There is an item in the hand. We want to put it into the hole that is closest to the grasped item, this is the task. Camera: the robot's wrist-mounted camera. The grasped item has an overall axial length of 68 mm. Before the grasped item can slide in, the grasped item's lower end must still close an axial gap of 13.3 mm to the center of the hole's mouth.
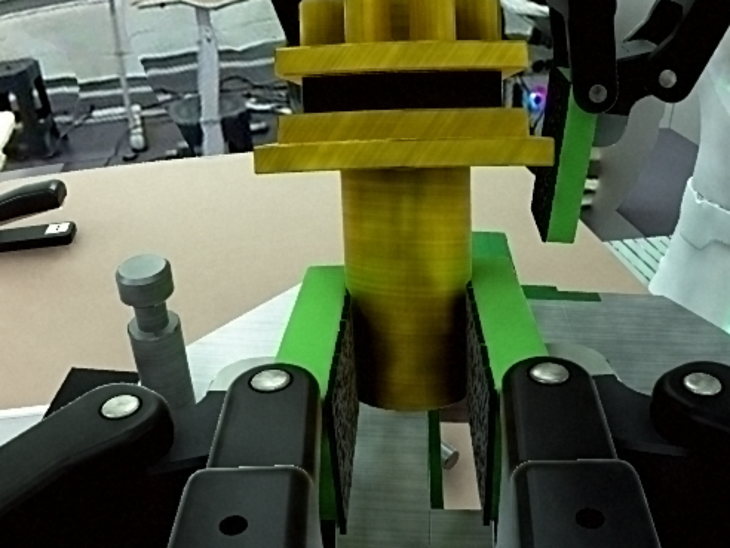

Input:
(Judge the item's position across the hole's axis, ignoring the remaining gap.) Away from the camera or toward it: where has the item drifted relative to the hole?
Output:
Toward it

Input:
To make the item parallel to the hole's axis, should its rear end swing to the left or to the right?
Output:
Right

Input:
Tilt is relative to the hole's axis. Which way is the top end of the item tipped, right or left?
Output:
It's tipped left.

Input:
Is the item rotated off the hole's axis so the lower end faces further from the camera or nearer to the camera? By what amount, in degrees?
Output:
Nearer, 18 degrees

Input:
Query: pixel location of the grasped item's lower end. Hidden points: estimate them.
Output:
x=411, y=387

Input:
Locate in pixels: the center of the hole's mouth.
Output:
x=518, y=437

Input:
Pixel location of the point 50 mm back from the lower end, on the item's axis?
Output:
x=403, y=107

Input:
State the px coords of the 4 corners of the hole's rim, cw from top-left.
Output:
x=426, y=376, x=587, y=380, x=625, y=506, x=429, y=507

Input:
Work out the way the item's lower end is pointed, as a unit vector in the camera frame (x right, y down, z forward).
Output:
[0.03, 0.96, 0.26]

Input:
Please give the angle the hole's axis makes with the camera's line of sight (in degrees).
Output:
46 degrees
